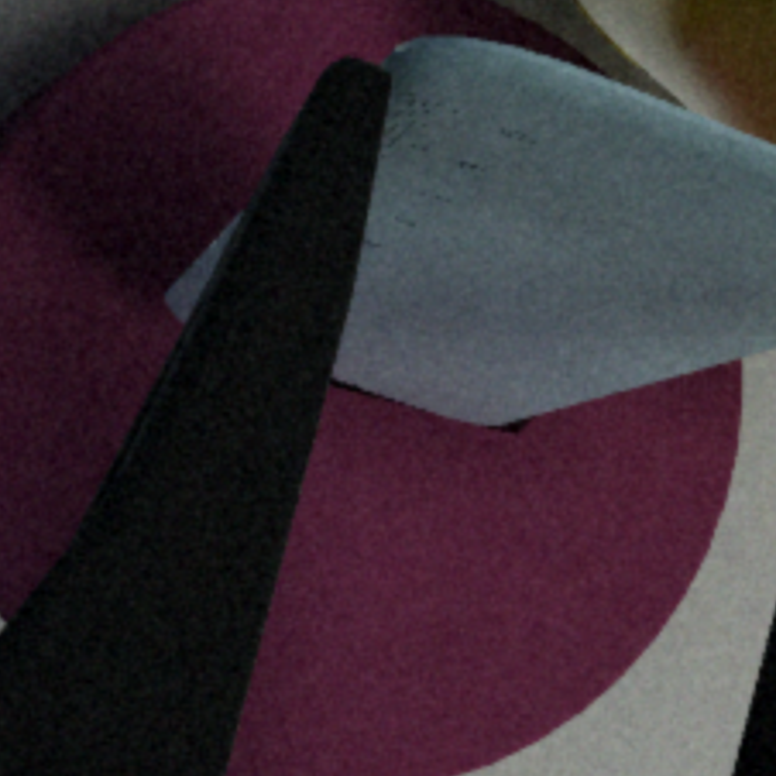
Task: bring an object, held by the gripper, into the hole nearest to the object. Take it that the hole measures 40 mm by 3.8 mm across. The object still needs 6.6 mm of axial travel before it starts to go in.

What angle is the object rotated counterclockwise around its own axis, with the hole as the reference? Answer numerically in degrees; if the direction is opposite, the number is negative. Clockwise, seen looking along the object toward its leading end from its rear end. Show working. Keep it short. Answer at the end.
Across its leading end, its midline runs from (188, 322) to (462, 417)
Matched to the hole, that would run from (185, 332) to (464, 407)
So it's rolled about 4° clockwise
Final answer: -4
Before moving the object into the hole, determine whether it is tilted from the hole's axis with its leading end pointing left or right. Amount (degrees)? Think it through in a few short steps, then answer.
Leading end at (327, 370)
50 mm back along its center line: (442, 312)
If it were straight, that would be at (448, 352)
The difference has a component of 6.8 px left
At about 11.61 px/mm, that's 6.8 / 11.61 = 0.6 mm
Its rear end leans asin(0.6 / 50) = 1° that way, so its leading end points right
Final answer: Right, 1°
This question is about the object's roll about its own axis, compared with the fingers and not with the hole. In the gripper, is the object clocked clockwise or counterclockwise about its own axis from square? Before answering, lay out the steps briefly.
Across its leading end, its midline runs from (188, 322) to (462, 417)
Square in the fingers, that would run from (186, 326) to (463, 412)
So it's rolled about 2° clockwise
Final answer: Clockwise
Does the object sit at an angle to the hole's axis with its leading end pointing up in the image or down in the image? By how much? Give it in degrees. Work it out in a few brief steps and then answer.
Leading end at (327, 370)
50 mm back along its center line: (442, 312)
If it were straight, that would be at (448, 352)
The difference has a component of 39.6 px up in the image
At about 11.95 px/mm, that's 39.6 / 11.95 = 3.3 mm
Its rear end leans asin(3.3 / 50) = 4° that way, so its leading end points down in the image
Final answer: Down, 4°
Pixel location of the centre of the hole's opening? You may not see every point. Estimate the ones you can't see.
(362, 376)
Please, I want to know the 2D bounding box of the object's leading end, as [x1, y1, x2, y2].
[190, 314, 462, 414]
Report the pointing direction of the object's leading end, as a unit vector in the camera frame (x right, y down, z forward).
[-0.32, 0.14, 0.94]
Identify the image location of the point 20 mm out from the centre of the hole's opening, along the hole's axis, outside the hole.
(406, 371)
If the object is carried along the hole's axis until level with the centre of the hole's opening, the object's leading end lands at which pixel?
(315, 372)
